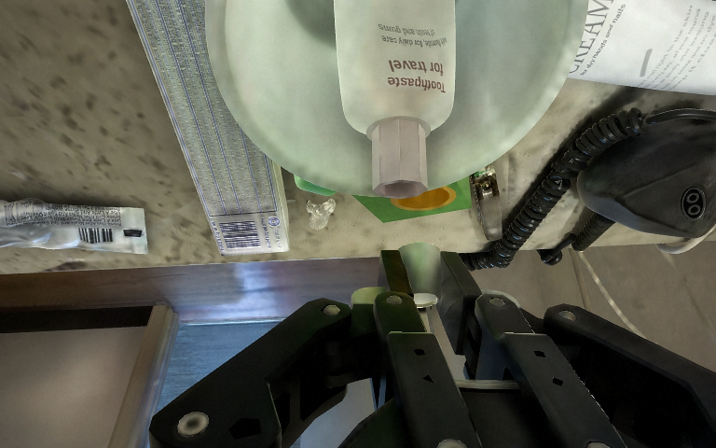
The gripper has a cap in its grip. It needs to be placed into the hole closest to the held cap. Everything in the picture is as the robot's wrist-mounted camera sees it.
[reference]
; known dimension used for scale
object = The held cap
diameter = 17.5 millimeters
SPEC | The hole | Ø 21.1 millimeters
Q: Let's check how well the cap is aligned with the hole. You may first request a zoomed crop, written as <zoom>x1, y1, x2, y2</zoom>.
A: <zoom>330, 160, 500, 330</zoom>
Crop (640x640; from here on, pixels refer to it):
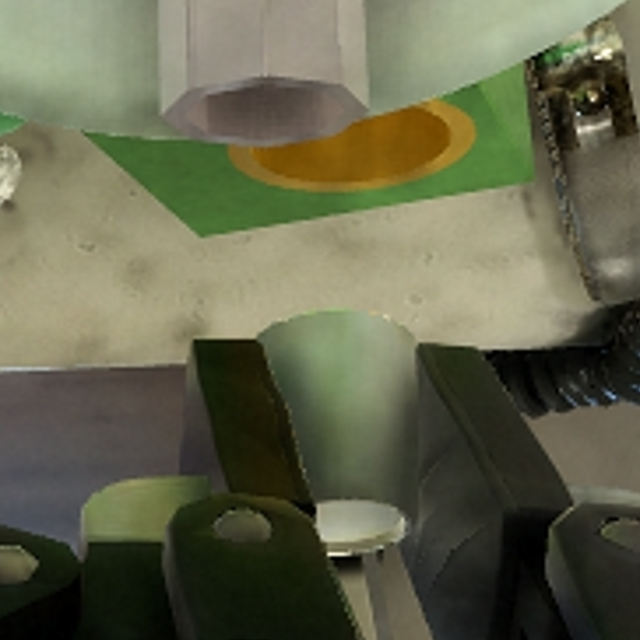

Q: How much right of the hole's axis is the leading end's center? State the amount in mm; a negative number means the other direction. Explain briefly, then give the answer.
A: Leading end at [331, 349], hole at [350, 144]
Gap along the axis ≈ 22.6 mm
Pushed straight in, it lands at [318, 148]
Its miss has a component of 32.2 px left
Scale that way ≈ 9.46 px/mm
Offset = 32.2 / 9.46 = 3.4 mm
Answer: -3.4

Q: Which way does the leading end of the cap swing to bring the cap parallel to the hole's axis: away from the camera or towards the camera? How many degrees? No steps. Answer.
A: 12° towards
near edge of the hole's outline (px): [348, 101]
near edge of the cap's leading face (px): [327, 305]
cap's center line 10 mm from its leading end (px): [337, 437]
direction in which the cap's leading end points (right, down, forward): [0.01, -0.84, 0.55]
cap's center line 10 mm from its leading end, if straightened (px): [336, 444]
